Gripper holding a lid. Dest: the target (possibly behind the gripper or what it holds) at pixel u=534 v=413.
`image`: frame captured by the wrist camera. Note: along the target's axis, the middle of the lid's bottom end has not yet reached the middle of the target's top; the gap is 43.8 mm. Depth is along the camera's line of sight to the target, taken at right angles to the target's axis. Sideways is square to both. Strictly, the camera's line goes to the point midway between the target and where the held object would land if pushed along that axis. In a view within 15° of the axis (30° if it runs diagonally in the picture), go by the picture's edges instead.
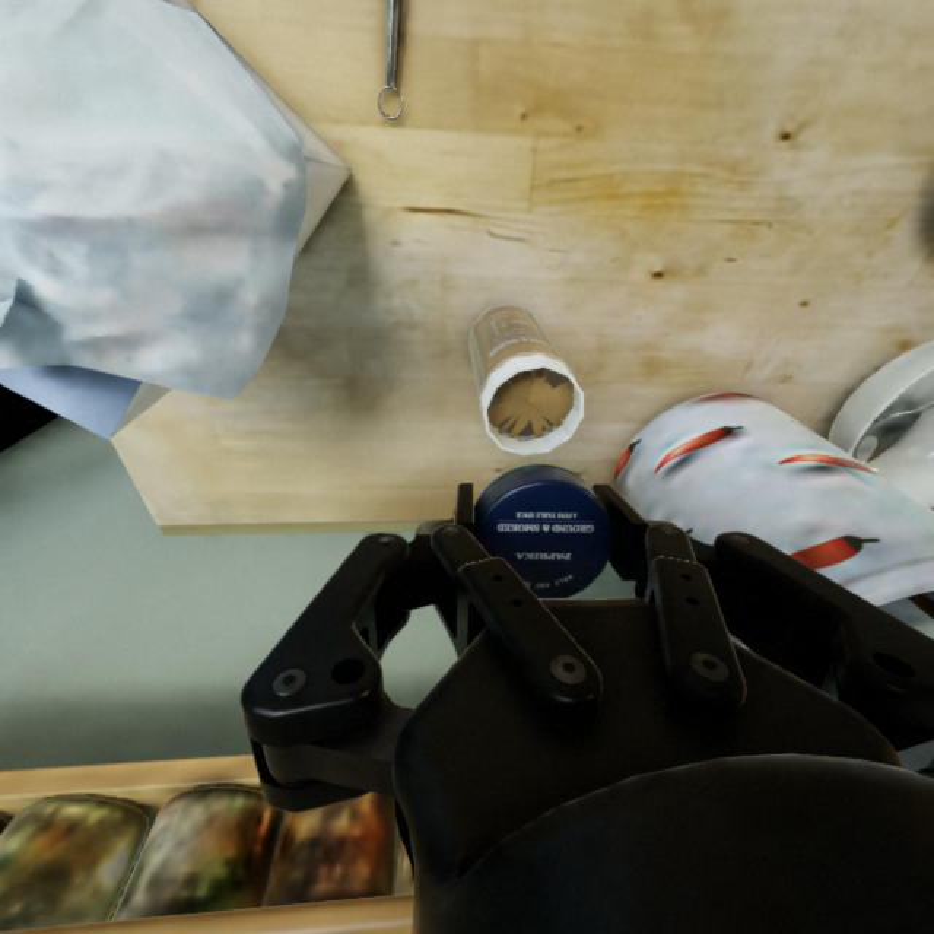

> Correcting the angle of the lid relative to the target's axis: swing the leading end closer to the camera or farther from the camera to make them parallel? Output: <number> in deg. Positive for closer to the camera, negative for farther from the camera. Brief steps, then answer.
If it were straight, the lid would be seen about 45° from end-on
It's seen about 29° from end-on
Its back end leans 45 - 29 = 16° closer to the camera, so its leading end points farther from the camera
So: +16
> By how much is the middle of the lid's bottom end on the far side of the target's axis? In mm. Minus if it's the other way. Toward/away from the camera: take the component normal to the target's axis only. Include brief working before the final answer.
Leading end at [536, 525], target at [534, 413]
Gap along the axis ≈ 43.8 mm
Pushed straight on, it lands at [517, 463]
Its miss has a component of 40.9 px farther from the camera
Scale that way ≈ 1.79 px/mm
Offset = 40.9 / 1.79 = 22.8 mm
So: +22.8
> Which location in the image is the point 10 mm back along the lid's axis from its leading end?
[540, 538]
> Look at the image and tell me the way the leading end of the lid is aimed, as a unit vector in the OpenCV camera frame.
[-0.02, -0.33, 0.95]
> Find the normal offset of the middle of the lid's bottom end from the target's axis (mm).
27.4
